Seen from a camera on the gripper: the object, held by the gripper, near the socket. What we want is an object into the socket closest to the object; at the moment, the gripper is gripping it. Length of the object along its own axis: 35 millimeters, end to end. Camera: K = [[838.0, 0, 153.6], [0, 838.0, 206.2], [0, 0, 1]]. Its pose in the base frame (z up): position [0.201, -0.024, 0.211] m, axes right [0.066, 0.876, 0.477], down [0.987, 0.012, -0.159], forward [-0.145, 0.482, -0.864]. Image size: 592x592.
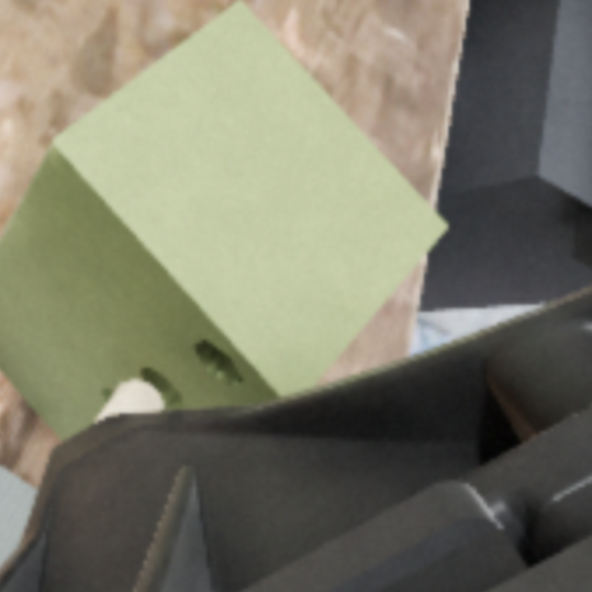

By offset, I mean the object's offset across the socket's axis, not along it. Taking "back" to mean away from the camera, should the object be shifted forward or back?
forward
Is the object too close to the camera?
No.
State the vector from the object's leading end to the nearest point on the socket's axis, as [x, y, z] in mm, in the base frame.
[0.0, 0.0, 4.1]
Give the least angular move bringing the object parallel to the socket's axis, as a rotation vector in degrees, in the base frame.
[17, 12, -2]
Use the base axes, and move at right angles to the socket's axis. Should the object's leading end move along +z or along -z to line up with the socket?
+z
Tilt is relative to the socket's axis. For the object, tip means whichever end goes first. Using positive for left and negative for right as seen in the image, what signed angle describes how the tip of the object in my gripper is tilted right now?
9.3°
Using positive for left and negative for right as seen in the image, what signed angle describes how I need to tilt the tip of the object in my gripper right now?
-9.3°
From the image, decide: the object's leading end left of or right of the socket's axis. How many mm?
Left, 1.5 mm
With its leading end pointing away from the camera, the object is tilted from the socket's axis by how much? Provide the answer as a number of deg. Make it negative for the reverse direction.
+19.0
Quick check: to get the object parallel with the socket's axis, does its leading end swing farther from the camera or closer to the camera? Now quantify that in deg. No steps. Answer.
Closer, 19.0 degrees
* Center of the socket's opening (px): (162, 388)
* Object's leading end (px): (144, 393)
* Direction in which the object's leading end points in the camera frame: [0.43, -0.51, 0.75]
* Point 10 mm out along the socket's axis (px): (121, 430)
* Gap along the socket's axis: 1.4 mm
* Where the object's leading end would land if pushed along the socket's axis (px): (150, 387)
